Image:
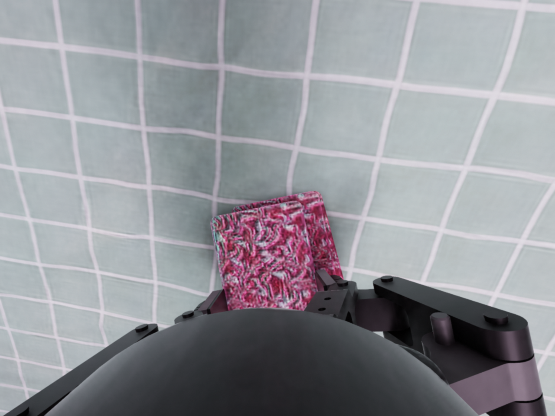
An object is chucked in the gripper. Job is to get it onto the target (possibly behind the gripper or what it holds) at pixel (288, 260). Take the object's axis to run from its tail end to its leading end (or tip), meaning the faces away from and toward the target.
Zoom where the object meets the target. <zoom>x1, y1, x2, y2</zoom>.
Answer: <zoom>80, 100, 390, 410</zoom>
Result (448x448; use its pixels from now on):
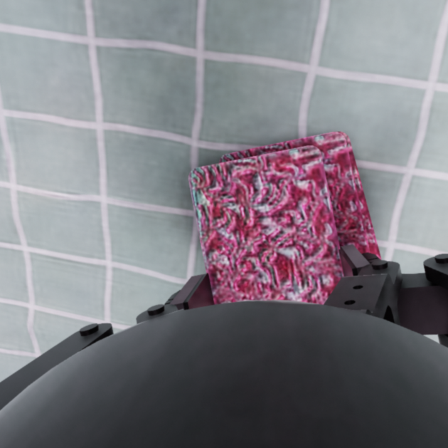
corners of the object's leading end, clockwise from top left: (235, 160), (319, 143), (360, 352), (274, 363)
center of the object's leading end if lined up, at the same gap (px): (297, 255)
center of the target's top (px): (301, 231)
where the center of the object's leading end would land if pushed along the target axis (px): (301, 230)
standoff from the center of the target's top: 19 mm
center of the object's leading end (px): (296, 254)
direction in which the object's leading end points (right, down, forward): [0.13, -0.01, 0.99]
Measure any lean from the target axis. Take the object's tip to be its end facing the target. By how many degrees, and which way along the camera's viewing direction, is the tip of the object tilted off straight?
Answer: 18° away from the camera
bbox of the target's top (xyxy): [216, 129, 380, 313]
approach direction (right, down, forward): [0.13, -0.33, 0.94]
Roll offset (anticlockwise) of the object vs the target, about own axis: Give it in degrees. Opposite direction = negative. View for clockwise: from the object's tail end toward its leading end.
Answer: 0
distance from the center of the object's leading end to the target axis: 0 mm
